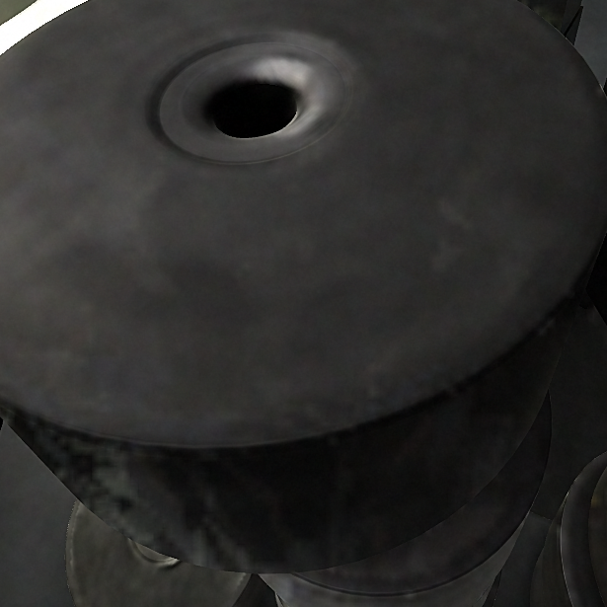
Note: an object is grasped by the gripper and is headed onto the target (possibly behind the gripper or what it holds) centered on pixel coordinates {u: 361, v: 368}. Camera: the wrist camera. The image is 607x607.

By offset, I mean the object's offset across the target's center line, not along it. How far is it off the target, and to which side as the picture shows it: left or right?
15.1 mm to the left

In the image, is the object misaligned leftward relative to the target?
Yes

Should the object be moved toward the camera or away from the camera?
away from the camera

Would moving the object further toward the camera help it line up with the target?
No
